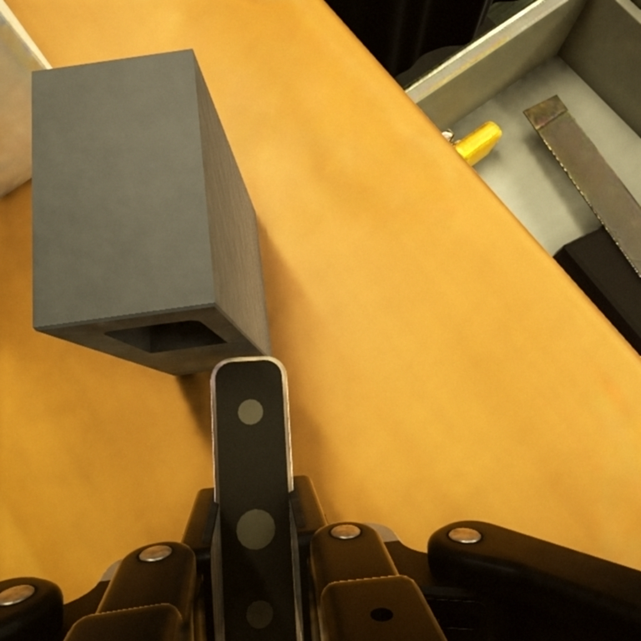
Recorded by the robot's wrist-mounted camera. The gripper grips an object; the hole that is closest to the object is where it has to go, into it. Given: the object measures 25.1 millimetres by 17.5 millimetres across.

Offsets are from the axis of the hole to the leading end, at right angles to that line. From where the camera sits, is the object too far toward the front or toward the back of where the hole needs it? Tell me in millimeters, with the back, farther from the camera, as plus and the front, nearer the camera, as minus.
+17.2 mm
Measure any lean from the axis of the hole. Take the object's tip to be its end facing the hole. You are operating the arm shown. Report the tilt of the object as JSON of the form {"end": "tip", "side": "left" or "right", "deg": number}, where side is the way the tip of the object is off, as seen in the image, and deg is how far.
{"end": "tip", "side": "right", "deg": 2.7}
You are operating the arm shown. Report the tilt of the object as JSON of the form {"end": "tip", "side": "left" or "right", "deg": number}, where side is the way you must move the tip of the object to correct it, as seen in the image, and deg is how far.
{"end": "tip", "side": "left", "deg": 2.7}
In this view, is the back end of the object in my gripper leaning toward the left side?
Yes
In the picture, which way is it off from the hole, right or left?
right
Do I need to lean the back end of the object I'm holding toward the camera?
Yes.
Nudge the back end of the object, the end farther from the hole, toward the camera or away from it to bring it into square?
Toward the camera
